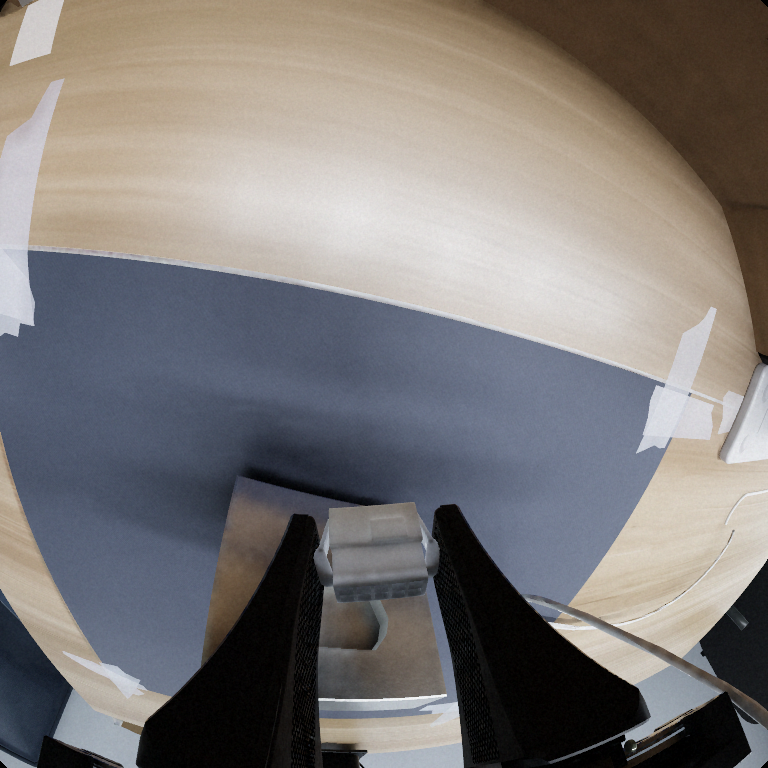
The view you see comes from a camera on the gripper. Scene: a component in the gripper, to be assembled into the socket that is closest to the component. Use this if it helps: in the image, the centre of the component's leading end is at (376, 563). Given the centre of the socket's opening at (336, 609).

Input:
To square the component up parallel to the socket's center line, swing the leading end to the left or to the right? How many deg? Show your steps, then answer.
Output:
Leading end at (376, 563)
10 mm back along its center line: (376, 544)
If it were straight, that would be at (392, 545)
The difference has a component of 15.0 px to the left
At about 3.7 px/mm, that's 15.0 / 3.7 = 4.1 mm
Its tail end leans asin(4.1 / 10) = 24° that way, so its leading end points to the right
=> Left, 24°
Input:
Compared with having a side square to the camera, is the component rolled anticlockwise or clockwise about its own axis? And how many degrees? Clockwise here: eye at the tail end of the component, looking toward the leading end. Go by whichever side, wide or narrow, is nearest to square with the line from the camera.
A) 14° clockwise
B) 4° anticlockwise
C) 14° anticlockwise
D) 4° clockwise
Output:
B
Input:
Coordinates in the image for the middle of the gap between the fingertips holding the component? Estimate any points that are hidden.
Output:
(375, 531)
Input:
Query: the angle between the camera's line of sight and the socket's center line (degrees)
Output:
29°
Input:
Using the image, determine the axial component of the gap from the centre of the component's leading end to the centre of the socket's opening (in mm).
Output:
34.4 mm
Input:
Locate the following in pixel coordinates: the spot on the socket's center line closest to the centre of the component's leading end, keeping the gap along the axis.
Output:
(376, 563)
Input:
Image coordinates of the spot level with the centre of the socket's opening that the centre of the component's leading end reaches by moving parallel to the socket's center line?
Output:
(336, 609)
